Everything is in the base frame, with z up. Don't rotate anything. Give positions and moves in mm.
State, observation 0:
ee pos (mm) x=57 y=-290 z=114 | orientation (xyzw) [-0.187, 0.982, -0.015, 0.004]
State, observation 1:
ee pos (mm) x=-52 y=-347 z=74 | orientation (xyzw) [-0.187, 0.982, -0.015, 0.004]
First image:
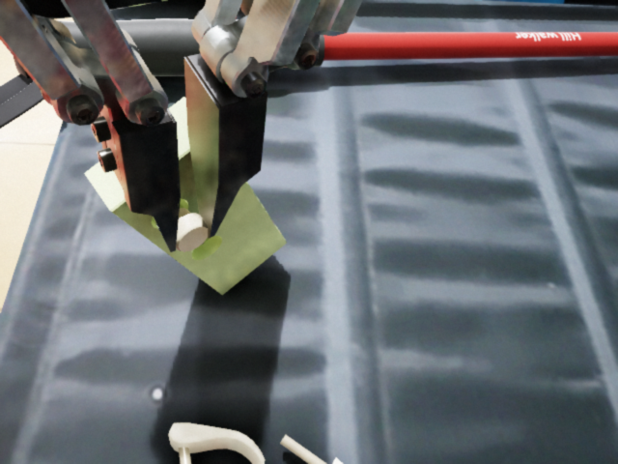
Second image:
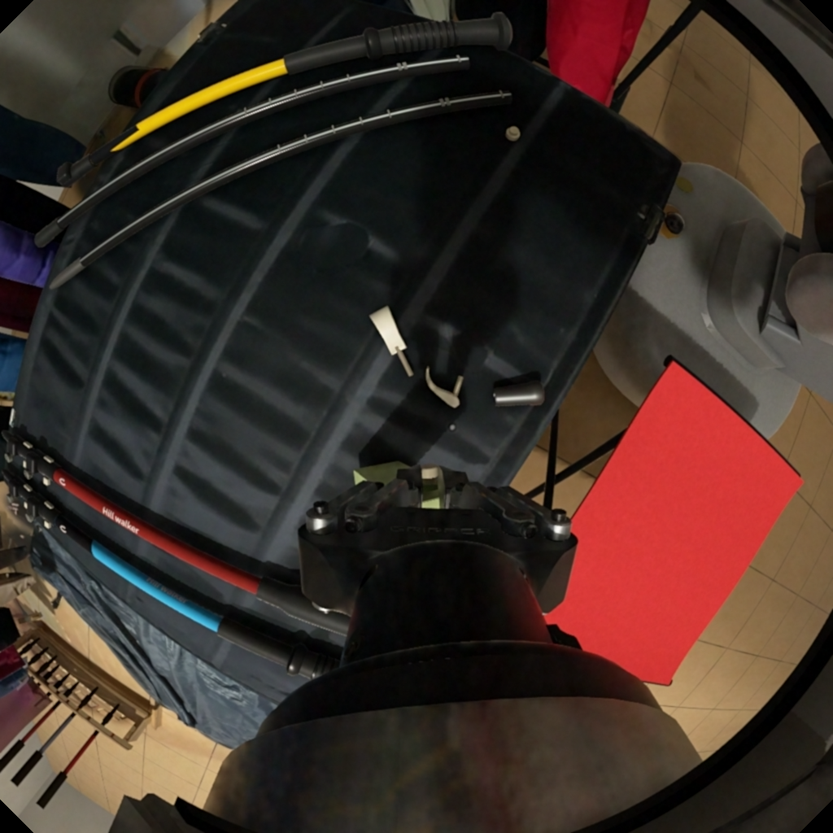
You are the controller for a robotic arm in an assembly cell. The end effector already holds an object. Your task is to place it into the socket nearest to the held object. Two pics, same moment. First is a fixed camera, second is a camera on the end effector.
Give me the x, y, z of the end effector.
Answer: x=-52 y=-347 z=74
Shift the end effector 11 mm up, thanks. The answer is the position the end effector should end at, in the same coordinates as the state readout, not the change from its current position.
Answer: x=-52 y=-347 z=85
